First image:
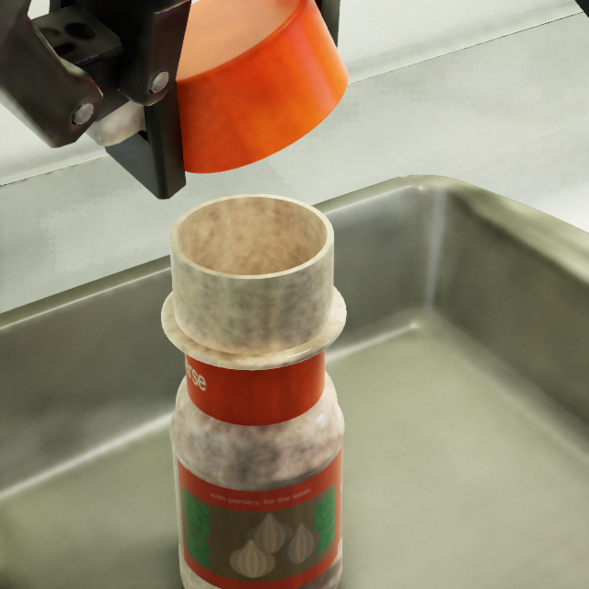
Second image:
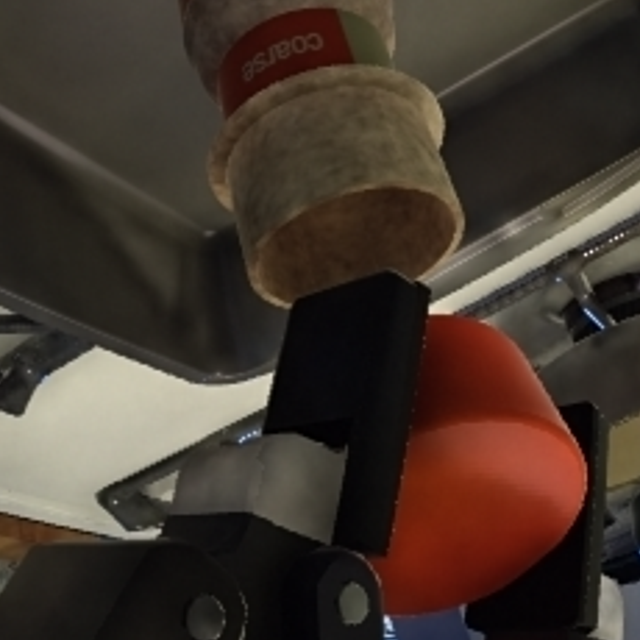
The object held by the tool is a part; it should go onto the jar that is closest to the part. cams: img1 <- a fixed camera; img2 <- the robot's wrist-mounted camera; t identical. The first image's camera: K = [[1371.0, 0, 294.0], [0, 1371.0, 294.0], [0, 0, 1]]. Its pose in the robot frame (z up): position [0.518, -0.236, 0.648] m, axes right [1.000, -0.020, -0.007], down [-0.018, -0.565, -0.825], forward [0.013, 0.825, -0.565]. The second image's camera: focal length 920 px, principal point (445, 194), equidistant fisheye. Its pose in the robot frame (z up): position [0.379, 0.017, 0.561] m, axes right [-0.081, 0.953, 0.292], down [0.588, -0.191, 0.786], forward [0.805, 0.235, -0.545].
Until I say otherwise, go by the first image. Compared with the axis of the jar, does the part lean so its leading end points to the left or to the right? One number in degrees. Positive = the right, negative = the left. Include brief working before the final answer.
Leading end at (258, 114)
20 mm back along its center line: (219, 38)
If it were straight, that would be at (256, 30)
The difference has a component of 37.9 px to the left
At about 4.69 px/mm, that's 37.9 / 4.69 = 8.1 mm
Its rear end leans asin(8.1 / 20) = 24° that way, so its leading end points to the right
Answer: 24

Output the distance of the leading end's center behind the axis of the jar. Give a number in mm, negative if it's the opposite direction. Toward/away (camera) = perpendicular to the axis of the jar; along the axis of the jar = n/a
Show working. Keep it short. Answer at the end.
The first image: leading end at (258, 114), jar at (251, 233)
The second image: leading end at (403, 423), jar at (358, 253)
Let g be the gap along the axis, d the offset away from the first image's camera, and s the offset to the right in the first image
s ≈ 2.3 mm
In the first image it looks 26.1 mm out along the axis: 0.85 g + 0.53 d = 26.1
In the second image it looks -0.9 mm across the axis (right is positive): 0.99 d - 0.14 s = -0.9
Solving: g = 31.1 mm, d = -0.6 mm
Answer: -0.6

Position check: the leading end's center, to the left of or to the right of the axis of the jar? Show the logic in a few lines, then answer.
Leading end at (258, 114), jar at (251, 233)
Gap along the axis ≈ 31.1 mm
Pushed straight on, it lands at (261, 234)
Its miss has a component of 10.0 px to the right
Scale that way ≈ 4.27 px/mm
Offset = 10.0 / 4.27 = 2.3 mm
Answer: Right
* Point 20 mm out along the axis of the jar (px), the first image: (249, 158)
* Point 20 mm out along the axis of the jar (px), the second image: (388, 355)
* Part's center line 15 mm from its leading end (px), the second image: (431, 491)
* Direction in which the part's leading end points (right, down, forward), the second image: [-0.31, -0.48, 0.82]
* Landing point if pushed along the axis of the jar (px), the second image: (355, 261)

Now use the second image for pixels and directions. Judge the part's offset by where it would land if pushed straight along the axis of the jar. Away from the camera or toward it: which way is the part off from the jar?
away
